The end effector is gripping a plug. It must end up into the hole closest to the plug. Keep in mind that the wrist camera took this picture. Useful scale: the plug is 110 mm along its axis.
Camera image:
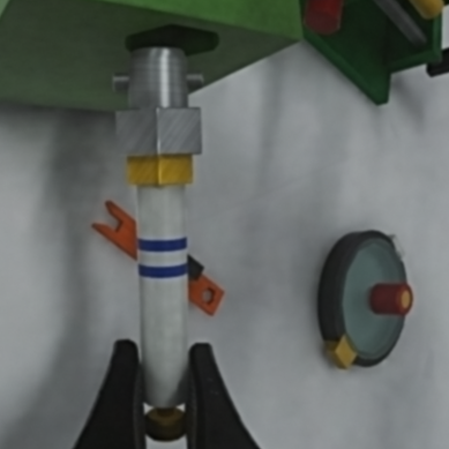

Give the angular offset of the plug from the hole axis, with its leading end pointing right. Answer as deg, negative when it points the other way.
0

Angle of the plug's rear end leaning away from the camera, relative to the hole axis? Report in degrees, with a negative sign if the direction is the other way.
10

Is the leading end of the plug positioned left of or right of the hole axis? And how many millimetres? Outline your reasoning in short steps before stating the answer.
Leading end at (157, 51), hole at (172, 43)
Gap along the axis ≈ 3.0 mm
Pushed straight in, it lands at (156, 41)
Its miss has a component of 15.1 px left
Scale that way ≈ 3.66 px/mm
Offset = 15.1 / 3.66 = 4.1 mm
Final answer: 4.1 mm left
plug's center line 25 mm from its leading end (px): (159, 143)
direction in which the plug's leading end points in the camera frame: [-0.03, -1.00, -0.02]
